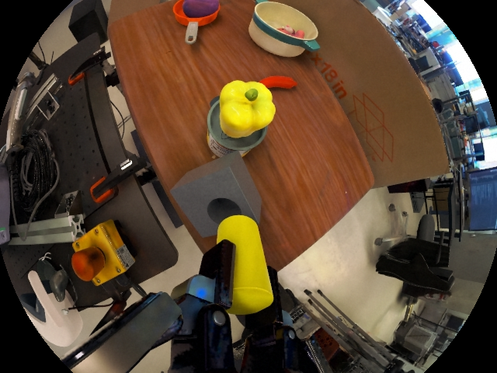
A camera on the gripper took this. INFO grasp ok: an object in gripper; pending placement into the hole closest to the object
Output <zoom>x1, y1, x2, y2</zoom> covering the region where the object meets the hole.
<zoom>150, 160, 330, 340</zoom>
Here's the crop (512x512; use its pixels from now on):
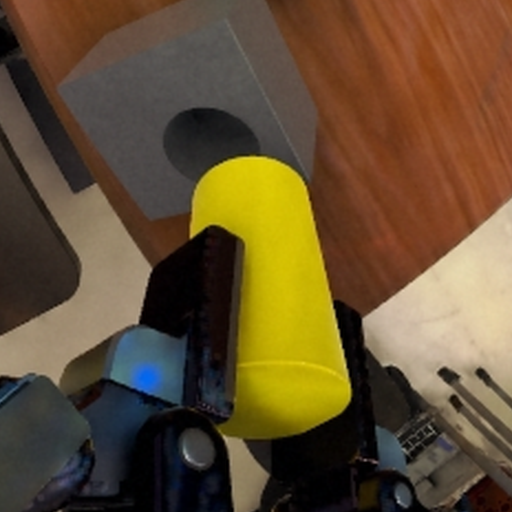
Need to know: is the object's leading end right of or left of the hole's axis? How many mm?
15.0 mm right
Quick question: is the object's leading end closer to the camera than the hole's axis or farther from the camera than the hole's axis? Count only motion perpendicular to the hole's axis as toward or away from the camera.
Closer
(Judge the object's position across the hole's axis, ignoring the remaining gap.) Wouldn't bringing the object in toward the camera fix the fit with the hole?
No
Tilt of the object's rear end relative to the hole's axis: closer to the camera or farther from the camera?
Closer
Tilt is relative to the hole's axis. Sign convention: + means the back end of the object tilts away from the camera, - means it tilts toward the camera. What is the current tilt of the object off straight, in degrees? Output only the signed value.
-8
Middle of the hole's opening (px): [211, 149]
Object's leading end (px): [250, 202]
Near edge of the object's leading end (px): [265, 156]
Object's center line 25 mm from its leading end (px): [255, 273]
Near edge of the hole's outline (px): [221, 110]
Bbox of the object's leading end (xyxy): [193, 155, 307, 243]
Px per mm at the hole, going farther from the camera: 2.4
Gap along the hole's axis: 29.1 mm
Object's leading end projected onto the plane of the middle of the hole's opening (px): [265, 136]
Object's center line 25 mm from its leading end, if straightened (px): [233, 279]
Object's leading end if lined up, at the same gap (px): [187, 214]
